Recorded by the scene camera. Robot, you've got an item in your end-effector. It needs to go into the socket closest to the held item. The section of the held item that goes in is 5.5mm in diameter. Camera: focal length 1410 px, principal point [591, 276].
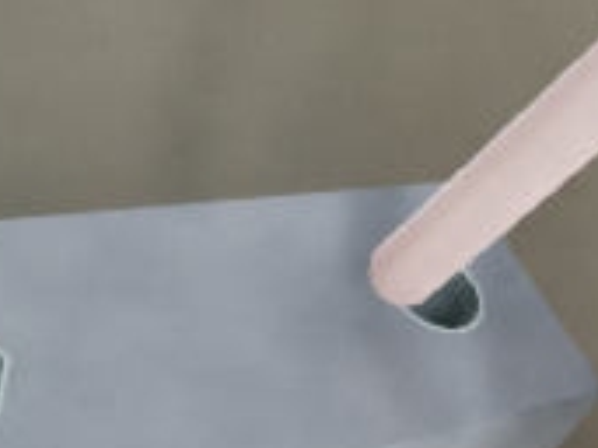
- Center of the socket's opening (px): [434, 288]
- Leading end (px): [390, 284]
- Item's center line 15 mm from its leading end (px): [508, 178]
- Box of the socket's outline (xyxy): [389, 250, 479, 328]
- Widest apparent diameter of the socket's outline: 102 px
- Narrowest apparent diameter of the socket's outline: 63 px
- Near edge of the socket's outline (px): [416, 315]
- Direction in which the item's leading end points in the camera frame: [-0.63, 0.49, 0.60]
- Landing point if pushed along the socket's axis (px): [368, 315]
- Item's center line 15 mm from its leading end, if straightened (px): [485, 148]
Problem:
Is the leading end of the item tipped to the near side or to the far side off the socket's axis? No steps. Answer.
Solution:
Far side
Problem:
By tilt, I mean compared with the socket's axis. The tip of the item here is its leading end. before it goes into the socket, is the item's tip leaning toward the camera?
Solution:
no
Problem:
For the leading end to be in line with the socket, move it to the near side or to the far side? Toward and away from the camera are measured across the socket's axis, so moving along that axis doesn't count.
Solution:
Far side
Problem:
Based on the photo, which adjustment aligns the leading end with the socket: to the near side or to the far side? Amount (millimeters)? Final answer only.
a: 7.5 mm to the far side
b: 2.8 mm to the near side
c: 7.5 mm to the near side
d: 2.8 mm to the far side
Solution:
a
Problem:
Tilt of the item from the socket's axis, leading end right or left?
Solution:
Left
